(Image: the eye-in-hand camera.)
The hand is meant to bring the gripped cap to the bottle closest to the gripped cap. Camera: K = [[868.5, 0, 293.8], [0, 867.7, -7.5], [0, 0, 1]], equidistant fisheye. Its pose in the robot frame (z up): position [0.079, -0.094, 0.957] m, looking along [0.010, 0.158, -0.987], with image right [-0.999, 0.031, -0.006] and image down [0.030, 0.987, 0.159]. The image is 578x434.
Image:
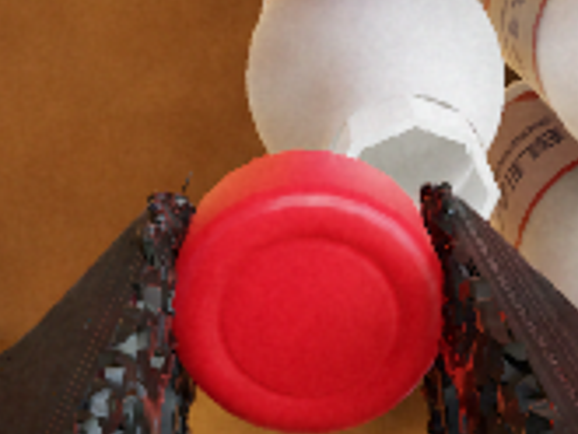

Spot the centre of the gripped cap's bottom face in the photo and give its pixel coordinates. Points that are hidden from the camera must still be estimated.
[306, 271]

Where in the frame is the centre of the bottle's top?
[414, 198]

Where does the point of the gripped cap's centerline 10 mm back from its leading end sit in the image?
[307, 306]

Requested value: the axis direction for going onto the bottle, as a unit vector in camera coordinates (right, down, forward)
[0.01, -0.16, 0.99]

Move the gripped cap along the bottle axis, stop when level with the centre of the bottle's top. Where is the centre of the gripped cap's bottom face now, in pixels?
[305, 201]

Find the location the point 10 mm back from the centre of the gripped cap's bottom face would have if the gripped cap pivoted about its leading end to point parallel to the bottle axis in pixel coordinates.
[307, 315]

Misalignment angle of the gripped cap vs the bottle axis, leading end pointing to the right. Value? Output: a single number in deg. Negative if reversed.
-1

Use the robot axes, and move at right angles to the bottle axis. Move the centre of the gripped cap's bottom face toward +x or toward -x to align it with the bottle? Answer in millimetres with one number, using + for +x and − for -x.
-15.1

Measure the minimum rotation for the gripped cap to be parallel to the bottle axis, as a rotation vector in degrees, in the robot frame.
[-6, 0, 0]

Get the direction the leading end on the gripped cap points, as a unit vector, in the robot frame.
[0.01, 0.10, -0.99]

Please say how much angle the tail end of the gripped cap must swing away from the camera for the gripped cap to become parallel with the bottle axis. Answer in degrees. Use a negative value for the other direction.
6

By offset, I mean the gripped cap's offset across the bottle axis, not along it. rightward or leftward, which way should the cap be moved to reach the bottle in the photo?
rightward

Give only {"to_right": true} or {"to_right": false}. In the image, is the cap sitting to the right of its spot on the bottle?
{"to_right": false}
